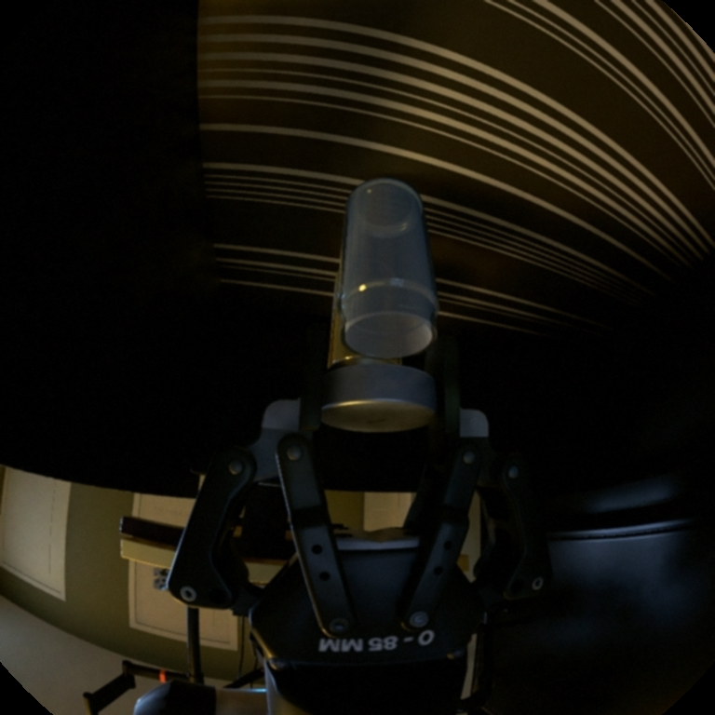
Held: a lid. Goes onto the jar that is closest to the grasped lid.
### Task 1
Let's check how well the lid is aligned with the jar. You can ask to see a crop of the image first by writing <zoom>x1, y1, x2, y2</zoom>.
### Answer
<zoom>290, 260, 500, 470</zoom>
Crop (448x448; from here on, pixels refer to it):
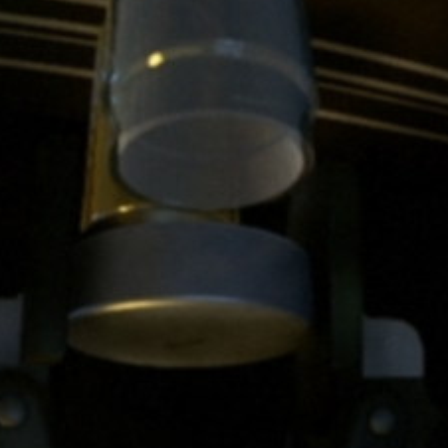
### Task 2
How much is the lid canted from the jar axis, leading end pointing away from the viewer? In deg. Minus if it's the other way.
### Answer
-1
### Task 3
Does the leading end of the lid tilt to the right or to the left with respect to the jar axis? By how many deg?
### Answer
0°
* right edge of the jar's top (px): (315, 117)
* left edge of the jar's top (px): (102, 119)
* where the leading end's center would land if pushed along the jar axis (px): (186, 124)
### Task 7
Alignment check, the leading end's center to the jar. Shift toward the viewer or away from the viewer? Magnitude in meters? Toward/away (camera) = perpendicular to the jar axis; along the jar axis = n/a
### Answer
toward, 0.002 m
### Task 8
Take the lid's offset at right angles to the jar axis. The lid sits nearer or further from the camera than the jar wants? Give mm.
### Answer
Further, 2 mm.
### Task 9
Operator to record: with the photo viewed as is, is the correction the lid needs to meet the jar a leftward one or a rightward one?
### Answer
Rightward
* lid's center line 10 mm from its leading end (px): (186, 324)
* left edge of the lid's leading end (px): (63, 270)
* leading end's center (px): (186, 270)
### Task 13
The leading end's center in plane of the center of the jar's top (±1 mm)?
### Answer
no
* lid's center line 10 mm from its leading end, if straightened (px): (185, 324)
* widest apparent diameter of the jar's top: 214 px
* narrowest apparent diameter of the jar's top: 120 px
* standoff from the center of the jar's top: 0.031 m
